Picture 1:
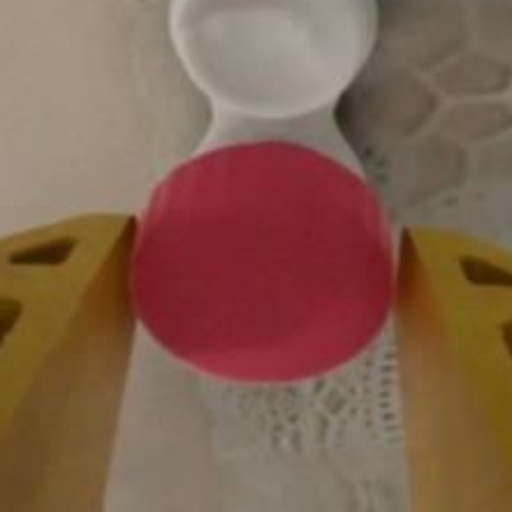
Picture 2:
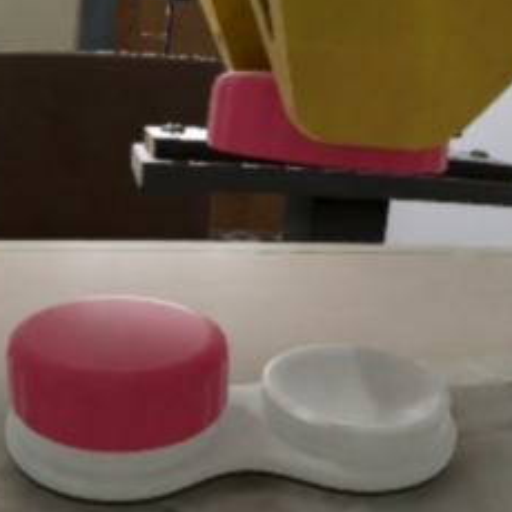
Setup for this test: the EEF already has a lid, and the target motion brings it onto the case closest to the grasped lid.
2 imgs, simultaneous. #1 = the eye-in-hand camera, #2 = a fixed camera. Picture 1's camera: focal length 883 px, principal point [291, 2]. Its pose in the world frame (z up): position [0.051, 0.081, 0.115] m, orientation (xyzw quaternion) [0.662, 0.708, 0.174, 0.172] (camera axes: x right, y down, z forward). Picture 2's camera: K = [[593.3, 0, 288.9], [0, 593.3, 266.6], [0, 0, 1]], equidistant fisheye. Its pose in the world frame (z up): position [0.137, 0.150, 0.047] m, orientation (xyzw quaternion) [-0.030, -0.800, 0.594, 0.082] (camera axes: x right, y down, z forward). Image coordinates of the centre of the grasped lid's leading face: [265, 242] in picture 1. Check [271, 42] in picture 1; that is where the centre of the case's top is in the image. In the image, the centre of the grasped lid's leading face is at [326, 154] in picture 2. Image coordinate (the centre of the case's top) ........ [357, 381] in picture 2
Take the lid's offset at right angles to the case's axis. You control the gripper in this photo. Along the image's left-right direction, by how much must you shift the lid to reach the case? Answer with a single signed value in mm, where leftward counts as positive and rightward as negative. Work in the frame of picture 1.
+0.7 mm

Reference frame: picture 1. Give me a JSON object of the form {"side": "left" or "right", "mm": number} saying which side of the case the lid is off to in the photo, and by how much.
{"side": "right", "mm": 0.7}

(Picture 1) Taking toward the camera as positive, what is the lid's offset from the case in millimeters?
-8.1 mm

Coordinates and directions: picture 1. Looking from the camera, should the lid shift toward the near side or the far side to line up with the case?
Near side
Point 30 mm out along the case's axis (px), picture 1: [262, 184]
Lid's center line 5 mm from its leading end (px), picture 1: [262, 275]
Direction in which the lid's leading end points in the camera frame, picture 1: [0.02, -0.47, 0.88]
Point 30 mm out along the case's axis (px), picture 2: [388, 162]
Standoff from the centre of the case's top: 30.3 mm
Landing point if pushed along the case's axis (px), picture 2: [300, 383]
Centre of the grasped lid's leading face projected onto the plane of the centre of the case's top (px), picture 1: [273, 91]

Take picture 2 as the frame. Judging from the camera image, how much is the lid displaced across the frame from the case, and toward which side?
7.6 mm toward the left

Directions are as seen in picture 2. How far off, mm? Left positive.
7.6 mm
